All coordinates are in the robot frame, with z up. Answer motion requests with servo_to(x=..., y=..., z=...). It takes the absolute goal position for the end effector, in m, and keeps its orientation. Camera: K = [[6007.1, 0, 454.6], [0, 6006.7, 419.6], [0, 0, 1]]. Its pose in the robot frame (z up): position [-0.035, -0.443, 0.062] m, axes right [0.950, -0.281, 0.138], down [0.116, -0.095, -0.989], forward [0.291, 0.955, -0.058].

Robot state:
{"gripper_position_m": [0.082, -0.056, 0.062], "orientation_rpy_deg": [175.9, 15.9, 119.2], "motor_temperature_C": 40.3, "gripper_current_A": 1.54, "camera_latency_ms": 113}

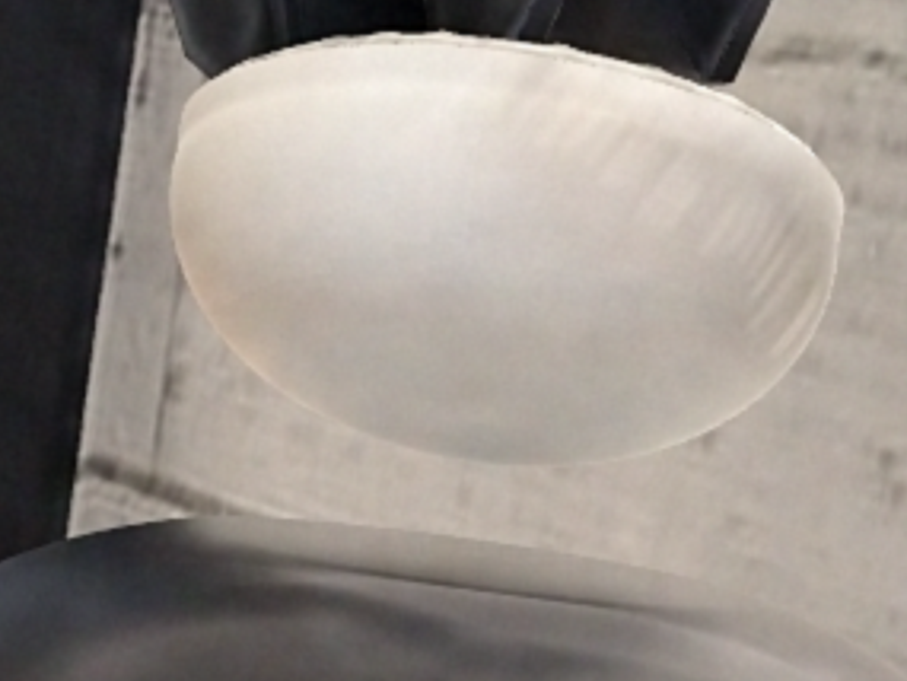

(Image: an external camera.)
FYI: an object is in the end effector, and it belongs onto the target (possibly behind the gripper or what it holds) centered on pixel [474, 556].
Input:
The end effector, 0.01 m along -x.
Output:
servo_to(x=0.072, y=-0.056, z=0.062)
